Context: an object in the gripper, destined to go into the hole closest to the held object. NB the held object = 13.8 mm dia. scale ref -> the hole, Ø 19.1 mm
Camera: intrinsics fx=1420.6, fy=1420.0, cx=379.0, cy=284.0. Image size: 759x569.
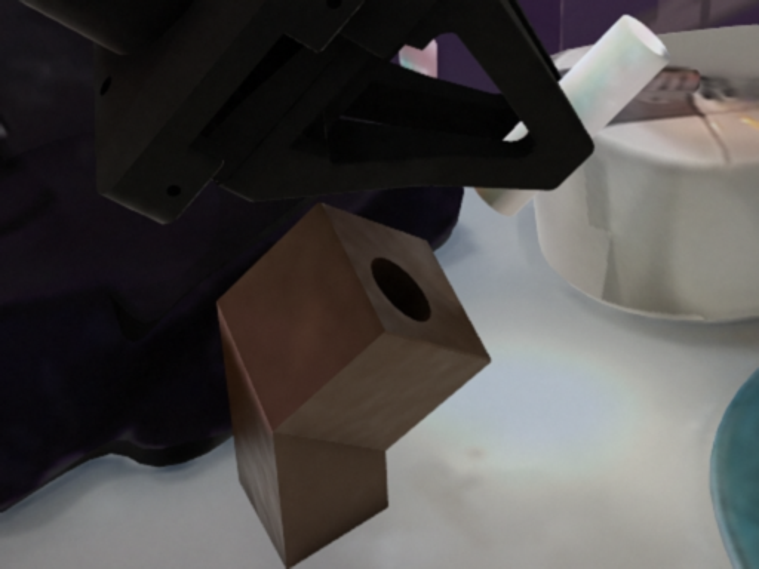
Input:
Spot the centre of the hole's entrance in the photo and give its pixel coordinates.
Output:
(401, 289)
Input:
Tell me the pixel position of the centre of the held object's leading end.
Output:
(492, 194)
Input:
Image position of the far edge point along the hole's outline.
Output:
(412, 278)
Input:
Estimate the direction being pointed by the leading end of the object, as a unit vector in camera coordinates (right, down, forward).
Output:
[-0.61, 0.63, 0.47]
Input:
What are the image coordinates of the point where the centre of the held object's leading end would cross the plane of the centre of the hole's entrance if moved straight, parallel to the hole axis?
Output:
(399, 279)
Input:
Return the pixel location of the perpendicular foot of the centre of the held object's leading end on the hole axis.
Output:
(495, 204)
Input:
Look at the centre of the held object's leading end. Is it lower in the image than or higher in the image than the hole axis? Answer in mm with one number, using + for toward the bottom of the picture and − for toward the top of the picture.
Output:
-2
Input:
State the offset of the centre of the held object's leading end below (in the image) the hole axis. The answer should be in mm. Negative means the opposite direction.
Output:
-2
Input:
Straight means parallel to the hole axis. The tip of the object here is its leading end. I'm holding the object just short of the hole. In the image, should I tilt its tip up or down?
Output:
Up
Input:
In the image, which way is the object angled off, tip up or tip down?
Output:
Tip down
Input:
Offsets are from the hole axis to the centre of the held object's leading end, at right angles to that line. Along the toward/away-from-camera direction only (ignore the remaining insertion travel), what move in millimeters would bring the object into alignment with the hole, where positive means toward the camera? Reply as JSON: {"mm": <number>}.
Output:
{"mm": 3}
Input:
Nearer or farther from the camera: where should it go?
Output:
nearer
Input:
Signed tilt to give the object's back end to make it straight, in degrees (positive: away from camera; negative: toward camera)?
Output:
+4.4°
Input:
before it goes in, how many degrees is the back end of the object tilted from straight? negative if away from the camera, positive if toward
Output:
+4.4°
